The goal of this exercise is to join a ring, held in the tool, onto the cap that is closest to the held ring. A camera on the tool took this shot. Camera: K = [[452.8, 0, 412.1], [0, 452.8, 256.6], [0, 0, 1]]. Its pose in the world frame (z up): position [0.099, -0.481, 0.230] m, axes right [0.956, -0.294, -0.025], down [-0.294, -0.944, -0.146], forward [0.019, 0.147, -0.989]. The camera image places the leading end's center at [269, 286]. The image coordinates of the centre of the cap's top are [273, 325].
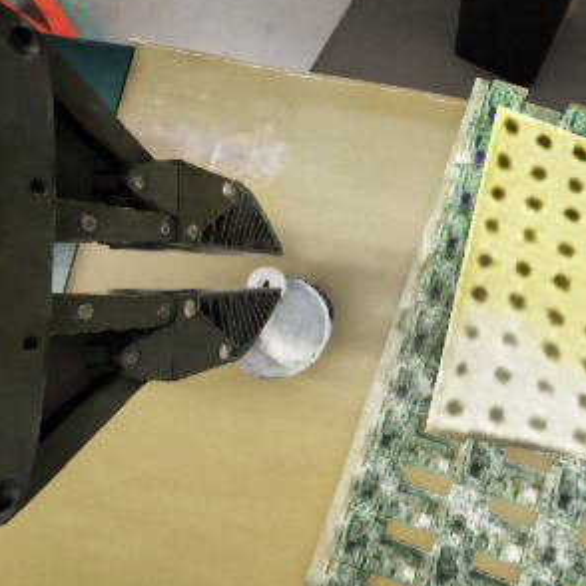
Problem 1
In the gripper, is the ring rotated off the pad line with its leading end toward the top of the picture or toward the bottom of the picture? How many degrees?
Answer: Can't tell exactly from this view: somewhere between 25.0 deg up and 16.0 deg down. I'd look again from closer, or from another side.

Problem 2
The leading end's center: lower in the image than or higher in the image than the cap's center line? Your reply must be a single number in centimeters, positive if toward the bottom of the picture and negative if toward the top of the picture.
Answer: -1.70

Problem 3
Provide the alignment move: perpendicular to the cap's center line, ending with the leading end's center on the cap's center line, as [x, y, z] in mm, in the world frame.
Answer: [-4.4, -16.7, 0.0]

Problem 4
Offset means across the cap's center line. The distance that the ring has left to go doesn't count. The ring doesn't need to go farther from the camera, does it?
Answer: No, it doesn't.

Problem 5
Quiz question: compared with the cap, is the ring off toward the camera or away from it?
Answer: Away from it

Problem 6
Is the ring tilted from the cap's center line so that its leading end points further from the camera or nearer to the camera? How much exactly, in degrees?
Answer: Can't tell exactly from this view: somewhere between 15.0 deg nearer and 25.0 deg further. I'd look again from closer, or from another side.

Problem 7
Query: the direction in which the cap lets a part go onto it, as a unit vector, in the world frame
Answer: [0.00, 0.00, -1.00]

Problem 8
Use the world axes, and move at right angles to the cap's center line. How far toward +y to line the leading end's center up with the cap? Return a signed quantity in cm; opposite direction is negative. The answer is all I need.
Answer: -1.67

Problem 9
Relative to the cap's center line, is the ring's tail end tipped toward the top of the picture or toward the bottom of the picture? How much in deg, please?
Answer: Can't tell exactly from this view: probably between 23.0 deg up and 17.0 deg down. A closer look or another angle would help.

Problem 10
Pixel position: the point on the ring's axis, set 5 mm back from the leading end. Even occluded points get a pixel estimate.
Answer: [263, 284]

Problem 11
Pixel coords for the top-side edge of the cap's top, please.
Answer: [281, 274]

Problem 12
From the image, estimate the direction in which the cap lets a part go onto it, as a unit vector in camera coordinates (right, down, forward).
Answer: [0.03, 0.15, 0.99]

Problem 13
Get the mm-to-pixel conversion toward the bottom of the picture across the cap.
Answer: 2.3

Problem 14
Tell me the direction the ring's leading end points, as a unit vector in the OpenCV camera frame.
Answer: [0.19, 0.17, 0.97]

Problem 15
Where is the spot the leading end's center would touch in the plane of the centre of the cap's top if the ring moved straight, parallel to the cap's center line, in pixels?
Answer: [273, 287]

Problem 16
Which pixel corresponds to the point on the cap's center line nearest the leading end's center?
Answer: [268, 326]
